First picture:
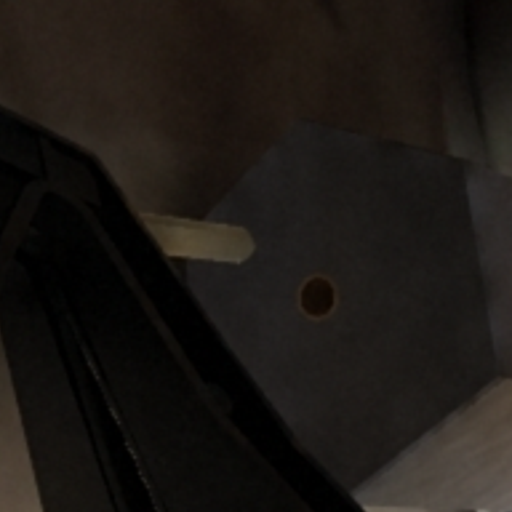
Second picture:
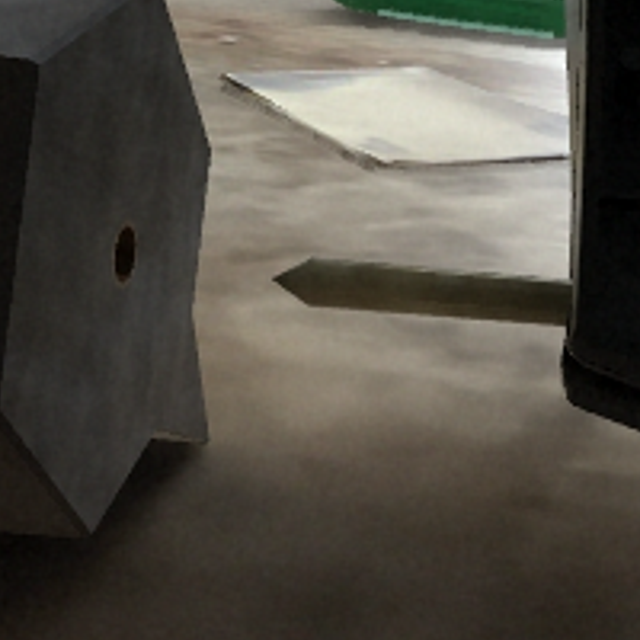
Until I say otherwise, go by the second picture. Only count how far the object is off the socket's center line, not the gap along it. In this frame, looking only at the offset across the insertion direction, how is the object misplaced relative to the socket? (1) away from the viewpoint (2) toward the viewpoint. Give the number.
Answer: 2

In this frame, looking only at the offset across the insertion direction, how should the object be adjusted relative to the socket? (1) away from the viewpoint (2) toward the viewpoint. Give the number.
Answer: 1

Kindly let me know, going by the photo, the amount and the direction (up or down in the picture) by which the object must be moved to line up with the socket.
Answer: Up, 0.7 mm

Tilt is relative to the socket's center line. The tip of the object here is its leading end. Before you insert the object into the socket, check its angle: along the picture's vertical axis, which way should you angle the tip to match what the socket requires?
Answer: Up

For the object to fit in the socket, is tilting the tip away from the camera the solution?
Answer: Yes
